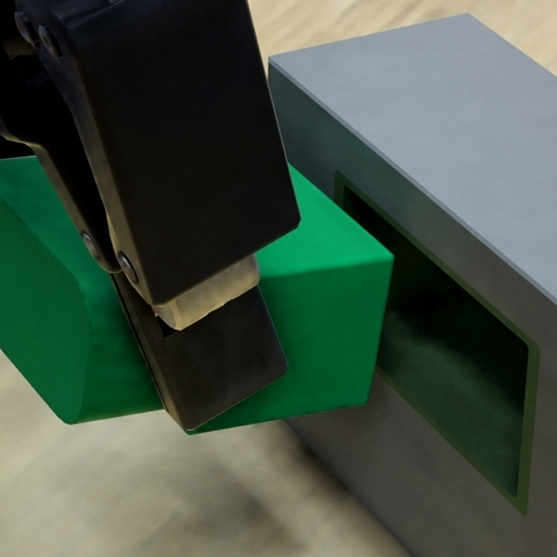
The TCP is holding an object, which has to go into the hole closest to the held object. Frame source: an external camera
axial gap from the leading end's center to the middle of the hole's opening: 9.1 mm
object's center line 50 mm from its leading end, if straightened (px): x=52, y=313
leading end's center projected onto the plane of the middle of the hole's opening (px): x=336, y=241
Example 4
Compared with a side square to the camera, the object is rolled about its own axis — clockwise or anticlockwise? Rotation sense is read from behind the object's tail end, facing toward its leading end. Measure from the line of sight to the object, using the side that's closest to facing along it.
clockwise
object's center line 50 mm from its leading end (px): x=56, y=284
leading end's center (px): x=295, y=252
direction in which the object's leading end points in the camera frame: [0.86, -0.13, 0.49]
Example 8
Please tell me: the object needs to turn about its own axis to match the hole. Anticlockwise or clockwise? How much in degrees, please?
anticlockwise, 1 deg
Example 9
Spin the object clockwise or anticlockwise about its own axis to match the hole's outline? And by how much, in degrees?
anticlockwise, 1 deg
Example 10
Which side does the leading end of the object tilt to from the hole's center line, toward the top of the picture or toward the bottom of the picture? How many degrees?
down, 5 deg
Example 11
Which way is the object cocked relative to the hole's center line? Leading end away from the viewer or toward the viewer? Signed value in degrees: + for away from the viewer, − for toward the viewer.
6
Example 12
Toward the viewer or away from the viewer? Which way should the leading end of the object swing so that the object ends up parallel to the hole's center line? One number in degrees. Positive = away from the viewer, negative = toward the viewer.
-6
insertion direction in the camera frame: [0.88, -0.23, 0.40]
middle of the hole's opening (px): x=427, y=336
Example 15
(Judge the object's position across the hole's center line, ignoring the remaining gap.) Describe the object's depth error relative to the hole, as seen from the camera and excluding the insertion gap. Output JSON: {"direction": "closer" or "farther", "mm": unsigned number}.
{"direction": "farther", "mm": 26.2}
